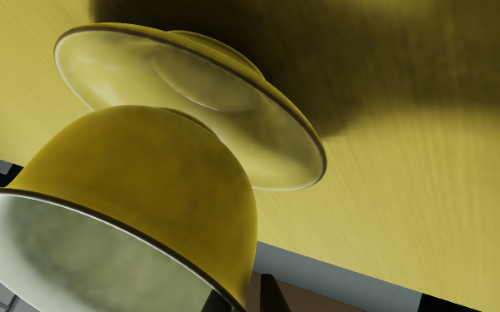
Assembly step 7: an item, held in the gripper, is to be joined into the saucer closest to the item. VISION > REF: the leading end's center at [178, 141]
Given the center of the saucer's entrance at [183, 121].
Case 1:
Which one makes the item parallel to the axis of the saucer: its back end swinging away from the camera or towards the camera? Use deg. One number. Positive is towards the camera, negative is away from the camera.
-15
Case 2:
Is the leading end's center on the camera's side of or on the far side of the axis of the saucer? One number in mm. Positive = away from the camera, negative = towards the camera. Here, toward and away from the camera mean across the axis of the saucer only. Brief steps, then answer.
Leading end at [178, 141], saucer at [183, 121]
Gap along the axis ≈ 5.6 mm
Pushed straight in, it lands at [185, 126]
Its miss has a component of 4.5 px away from the camera
Scale that way ≈ 1.05 px/mm
Offset = 4.5 / 1.05 = 4.3 mm
Answer: 4.3
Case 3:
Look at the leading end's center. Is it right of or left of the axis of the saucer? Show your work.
Leading end at [178, 141], saucer at [183, 121]
Gap along the axis ≈ 5.6 mm
Pushed straight in, it lands at [185, 126]
Its miss has a component of 3.9 px right
Scale that way ≈ 3.01 px/mm
Offset = 3.9 / 3.01 = 1.3 mm
Answer: Right
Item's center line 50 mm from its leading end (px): [112, 276]
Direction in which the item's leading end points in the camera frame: [0.35, -0.70, 0.62]
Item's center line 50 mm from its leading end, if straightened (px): [108, 285]
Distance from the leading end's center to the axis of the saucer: 4.5 mm
